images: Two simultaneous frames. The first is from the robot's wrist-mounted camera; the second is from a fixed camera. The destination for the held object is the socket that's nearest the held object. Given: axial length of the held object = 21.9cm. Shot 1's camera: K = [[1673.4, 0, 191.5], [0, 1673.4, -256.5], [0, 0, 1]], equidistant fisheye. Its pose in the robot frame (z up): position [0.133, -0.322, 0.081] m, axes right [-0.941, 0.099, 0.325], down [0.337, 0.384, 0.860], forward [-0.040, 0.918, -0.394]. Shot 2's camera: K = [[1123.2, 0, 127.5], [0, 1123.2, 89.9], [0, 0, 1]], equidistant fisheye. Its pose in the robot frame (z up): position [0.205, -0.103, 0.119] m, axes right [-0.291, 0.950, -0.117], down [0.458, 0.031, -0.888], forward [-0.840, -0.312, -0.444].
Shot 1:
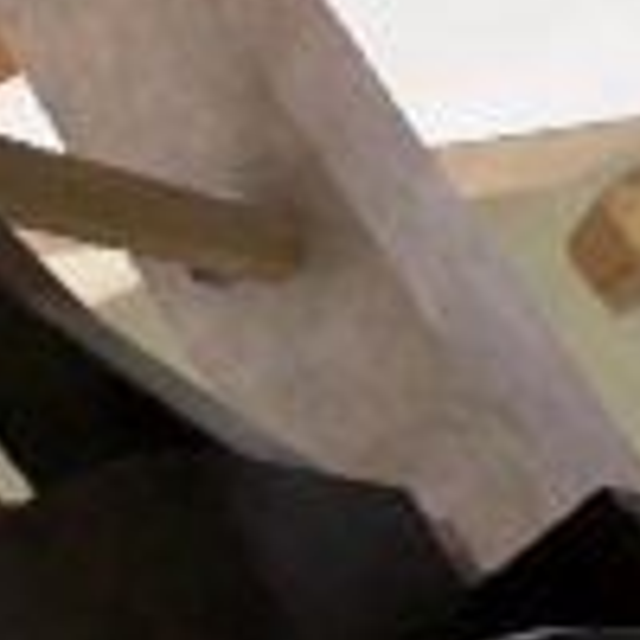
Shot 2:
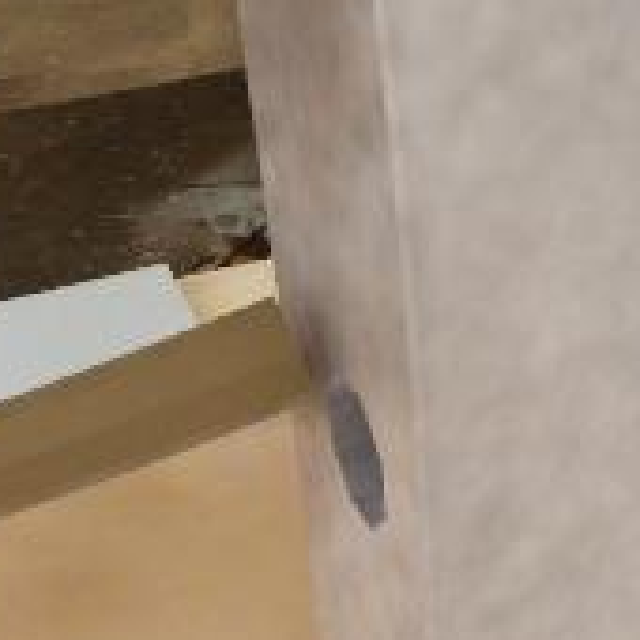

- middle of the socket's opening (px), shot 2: [355, 452]
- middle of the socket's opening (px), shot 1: [217, 239]
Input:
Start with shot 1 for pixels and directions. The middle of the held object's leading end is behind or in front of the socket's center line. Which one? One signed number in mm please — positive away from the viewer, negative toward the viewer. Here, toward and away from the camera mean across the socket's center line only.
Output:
-10
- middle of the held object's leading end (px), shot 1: [278, 249]
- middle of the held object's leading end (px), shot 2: [293, 347]
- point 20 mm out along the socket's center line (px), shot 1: [125, 252]
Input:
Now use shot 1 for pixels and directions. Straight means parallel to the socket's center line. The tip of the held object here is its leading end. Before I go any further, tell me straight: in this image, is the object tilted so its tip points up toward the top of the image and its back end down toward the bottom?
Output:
No
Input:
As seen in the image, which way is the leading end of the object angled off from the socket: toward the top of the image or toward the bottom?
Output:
bottom
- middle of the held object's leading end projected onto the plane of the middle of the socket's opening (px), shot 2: [315, 341]
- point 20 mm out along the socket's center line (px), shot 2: [103, 517]
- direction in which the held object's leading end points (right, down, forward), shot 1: [0.58, 0.37, 0.73]
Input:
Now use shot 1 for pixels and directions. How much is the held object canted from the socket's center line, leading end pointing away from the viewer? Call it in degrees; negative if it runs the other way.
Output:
-1.0
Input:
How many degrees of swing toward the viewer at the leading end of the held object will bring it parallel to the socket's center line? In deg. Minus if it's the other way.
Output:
-1.0
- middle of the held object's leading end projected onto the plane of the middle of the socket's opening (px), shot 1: [286, 248]
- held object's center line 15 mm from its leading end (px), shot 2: [121, 415]
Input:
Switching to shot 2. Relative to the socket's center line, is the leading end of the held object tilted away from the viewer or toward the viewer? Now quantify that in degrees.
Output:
toward, 10.1°
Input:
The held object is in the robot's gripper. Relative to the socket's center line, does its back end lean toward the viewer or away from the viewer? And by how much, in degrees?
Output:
away, 10.1°
